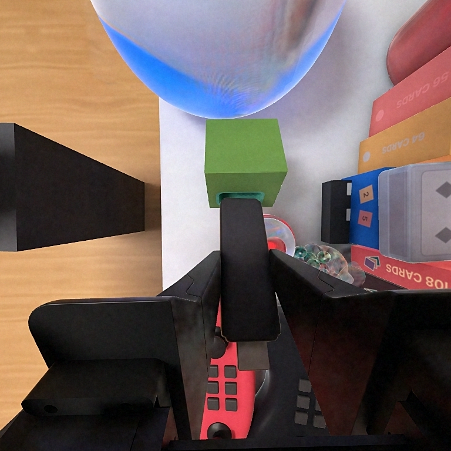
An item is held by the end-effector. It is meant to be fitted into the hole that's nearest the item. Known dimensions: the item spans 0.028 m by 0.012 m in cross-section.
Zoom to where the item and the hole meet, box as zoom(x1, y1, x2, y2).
zoom(120, 130, 390, 400)
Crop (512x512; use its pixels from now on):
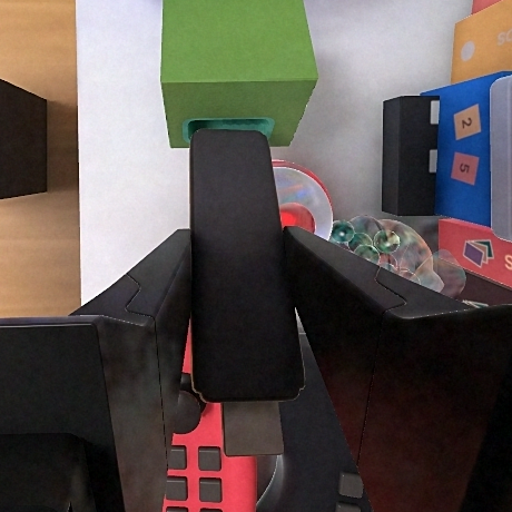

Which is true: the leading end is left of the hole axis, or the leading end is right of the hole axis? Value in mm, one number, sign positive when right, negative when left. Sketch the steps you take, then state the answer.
Leading end at (227, 136), hole at (227, 131)
Gap along the axis ≈ 8.5 mm
Pushed straight in, it lands at (226, 117)
Its miss has a component of 0.4 px left
Scale that way ≈ 2.6 px/mm
Offset = 0.4 / 2.6 = 0.2 mm
Final answer: -0.2

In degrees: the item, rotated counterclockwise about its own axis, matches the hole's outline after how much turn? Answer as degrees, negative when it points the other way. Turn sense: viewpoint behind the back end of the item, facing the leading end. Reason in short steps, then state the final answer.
Across its leading end, its midline runs from (195, 135) to (259, 137)
Matched to the hole, that would run from (195, 137) to (259, 135)
So it's rolled about 5° clockwise
Final answer: 5

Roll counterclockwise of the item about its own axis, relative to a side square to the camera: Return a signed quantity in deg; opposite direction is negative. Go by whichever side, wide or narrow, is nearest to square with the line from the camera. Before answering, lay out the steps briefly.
Across its leading end, its midline runs from (195, 135) to (259, 137)
Square to the camera, that would run from (195, 139) to (260, 133)
So it's rolled about 11° clockwise
Final answer: -11

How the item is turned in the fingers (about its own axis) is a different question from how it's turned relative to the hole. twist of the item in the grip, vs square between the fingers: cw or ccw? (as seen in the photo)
cw

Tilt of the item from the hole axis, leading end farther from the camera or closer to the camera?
farther

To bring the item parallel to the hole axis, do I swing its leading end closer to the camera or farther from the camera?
closer

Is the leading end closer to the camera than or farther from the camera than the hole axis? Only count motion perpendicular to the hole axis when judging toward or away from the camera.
closer

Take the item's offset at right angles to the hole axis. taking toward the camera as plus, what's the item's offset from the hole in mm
+9.4 mm

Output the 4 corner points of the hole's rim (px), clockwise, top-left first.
(187, 120), (270, 118), (264, 140), (188, 142)

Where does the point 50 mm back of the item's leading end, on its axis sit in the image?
(238, 270)

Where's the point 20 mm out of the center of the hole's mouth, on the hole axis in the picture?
(230, 176)

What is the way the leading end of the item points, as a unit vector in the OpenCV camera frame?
[-0.02, -0.85, 0.53]

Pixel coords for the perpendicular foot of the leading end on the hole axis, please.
(228, 149)

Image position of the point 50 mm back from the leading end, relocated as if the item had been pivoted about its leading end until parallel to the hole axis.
(236, 275)

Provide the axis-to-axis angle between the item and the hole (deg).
7°
